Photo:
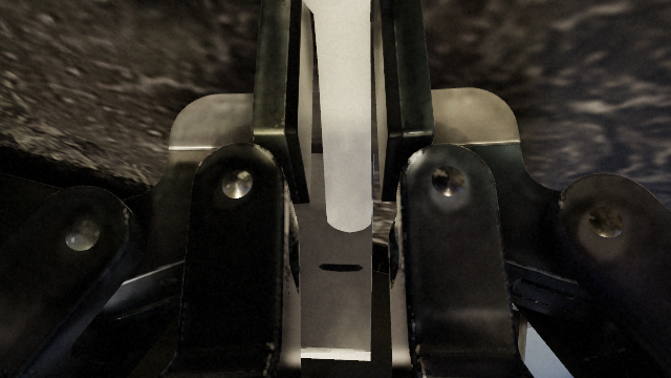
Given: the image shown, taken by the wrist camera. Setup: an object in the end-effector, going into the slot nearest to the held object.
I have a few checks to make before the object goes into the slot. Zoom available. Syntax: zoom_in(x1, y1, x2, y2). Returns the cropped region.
zoom_in(280, 120, 460, 300)
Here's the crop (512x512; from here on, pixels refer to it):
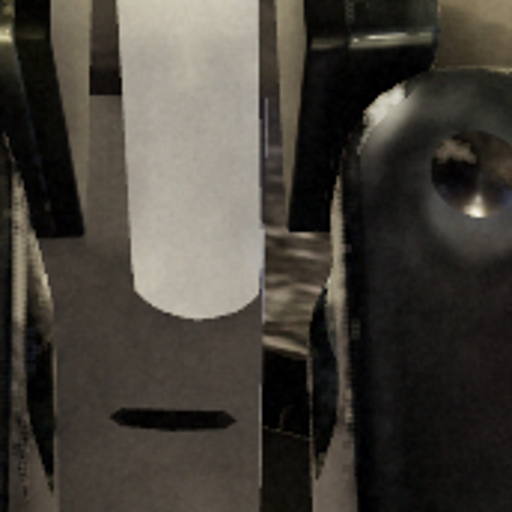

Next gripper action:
Swing the object's rear end 7.7° to the near side, pivoting on its leading end. Move the object 4.8 mm left and 2.7 mm to the near side. Then slide it straight in.

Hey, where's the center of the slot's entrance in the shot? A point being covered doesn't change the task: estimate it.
x=172, y=420

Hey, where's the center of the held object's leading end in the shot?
x=199, y=313

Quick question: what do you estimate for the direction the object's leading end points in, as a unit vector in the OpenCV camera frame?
[0.06, 0.52, 0.85]

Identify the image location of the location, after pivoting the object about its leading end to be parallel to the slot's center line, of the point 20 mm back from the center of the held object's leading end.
x=191, y=242

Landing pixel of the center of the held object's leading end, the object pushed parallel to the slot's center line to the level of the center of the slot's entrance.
x=207, y=394
